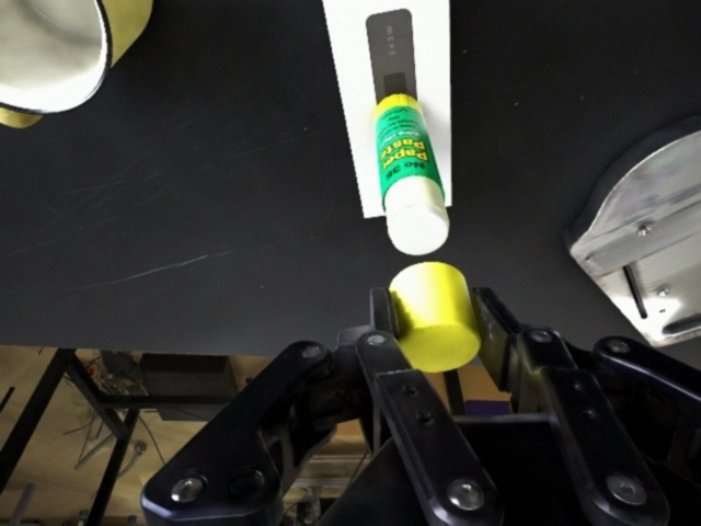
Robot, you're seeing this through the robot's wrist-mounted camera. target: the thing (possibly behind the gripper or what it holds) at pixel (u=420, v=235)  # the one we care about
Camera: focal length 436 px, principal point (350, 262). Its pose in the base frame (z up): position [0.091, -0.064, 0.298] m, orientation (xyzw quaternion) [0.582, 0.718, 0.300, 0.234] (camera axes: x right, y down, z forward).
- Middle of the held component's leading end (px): (427, 289)
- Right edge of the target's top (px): (448, 229)
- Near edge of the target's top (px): (415, 213)
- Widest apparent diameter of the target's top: 58 px
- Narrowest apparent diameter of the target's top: 42 px
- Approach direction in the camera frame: [-0.01, -0.70, 0.71]

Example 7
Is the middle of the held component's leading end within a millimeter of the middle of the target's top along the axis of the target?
No
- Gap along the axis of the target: 27 mm
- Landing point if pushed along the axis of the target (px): (418, 243)

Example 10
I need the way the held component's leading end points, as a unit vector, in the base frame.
[0.02, 0.01, -1.00]

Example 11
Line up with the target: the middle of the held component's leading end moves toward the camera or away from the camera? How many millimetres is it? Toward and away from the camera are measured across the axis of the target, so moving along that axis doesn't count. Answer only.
5 mm toward

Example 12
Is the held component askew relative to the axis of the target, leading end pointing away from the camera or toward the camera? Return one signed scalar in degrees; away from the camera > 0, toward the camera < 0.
1.5

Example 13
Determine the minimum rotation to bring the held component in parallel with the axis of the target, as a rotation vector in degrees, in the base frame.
[-1, 1, 0]

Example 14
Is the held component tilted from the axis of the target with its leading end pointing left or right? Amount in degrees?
0.1° right

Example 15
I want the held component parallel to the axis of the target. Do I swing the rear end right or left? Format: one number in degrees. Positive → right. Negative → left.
0.1

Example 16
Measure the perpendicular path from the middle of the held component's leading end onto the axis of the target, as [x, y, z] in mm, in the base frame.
[-4.8, -1.1, 0.0]
